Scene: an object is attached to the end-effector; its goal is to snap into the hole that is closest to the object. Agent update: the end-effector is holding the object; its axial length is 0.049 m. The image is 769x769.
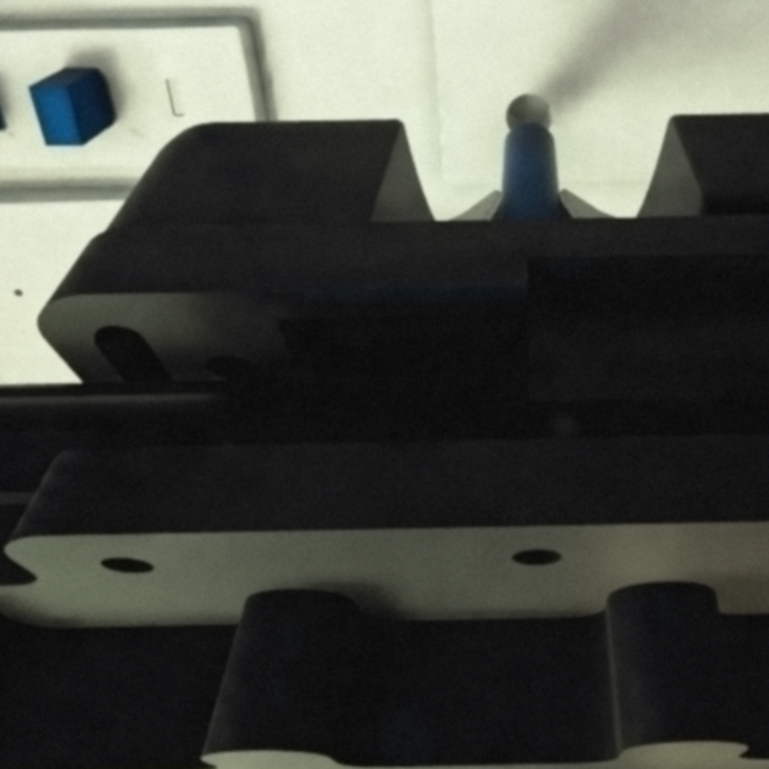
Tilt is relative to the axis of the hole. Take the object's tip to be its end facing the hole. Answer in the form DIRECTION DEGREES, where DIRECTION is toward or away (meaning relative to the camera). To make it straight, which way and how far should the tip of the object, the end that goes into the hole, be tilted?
away 2
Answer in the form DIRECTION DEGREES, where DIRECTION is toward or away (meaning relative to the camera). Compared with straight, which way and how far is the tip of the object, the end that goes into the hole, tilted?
toward 2
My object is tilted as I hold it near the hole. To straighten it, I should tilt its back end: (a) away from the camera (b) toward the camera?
b
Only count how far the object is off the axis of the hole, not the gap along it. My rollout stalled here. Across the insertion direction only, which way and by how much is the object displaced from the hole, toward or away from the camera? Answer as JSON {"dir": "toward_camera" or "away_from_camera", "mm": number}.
{"dir": "away_from_camera", "mm": 1.9}
